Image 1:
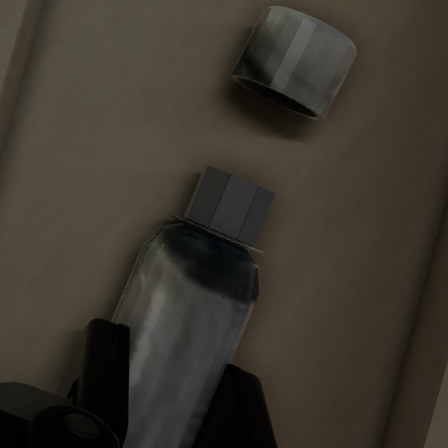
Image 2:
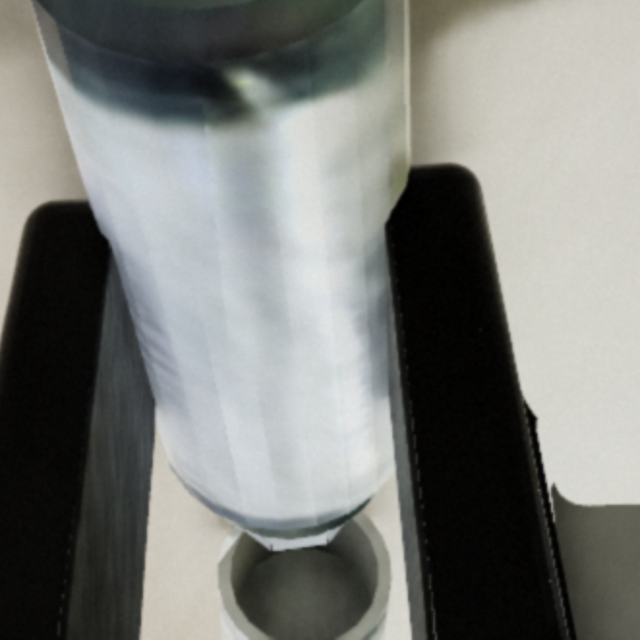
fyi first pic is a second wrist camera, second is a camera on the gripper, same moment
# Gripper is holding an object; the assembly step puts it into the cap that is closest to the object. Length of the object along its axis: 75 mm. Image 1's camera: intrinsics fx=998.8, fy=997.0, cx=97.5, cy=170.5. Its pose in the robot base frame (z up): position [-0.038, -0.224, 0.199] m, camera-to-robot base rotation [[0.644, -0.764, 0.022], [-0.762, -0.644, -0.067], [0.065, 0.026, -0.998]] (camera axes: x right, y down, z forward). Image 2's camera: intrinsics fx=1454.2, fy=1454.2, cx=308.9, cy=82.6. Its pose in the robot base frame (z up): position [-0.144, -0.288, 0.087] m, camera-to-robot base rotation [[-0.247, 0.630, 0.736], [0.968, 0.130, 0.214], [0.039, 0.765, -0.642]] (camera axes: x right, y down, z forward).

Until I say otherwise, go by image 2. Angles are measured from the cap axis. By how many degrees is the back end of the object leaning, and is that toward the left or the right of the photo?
4°, toward the left.

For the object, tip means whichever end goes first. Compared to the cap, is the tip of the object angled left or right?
Right.

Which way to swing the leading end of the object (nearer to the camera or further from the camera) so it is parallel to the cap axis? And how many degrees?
1° nearer

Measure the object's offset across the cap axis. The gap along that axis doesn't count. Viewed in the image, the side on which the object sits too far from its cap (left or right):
Left

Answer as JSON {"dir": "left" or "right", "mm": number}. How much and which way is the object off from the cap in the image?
{"dir": "left", "mm": 1.2}

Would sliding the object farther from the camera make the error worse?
Yes

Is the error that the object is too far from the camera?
Yes
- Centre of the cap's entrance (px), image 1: (276, 97)
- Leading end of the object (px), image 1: (239, 179)
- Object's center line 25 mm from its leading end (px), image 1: (184, 312)
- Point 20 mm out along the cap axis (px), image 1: (223, 202)
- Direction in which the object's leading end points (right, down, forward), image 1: [0.38, -0.92, -0.01]
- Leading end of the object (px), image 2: (292, 483)
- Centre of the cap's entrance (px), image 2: (304, 571)
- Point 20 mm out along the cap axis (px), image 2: (305, 479)
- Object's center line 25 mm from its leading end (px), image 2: (271, 348)
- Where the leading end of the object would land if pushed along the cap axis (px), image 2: (292, 552)
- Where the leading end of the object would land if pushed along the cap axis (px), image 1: (279, 100)

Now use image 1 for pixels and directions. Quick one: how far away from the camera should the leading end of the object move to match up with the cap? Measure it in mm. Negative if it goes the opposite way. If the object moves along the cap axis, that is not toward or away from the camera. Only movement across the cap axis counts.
-2.2
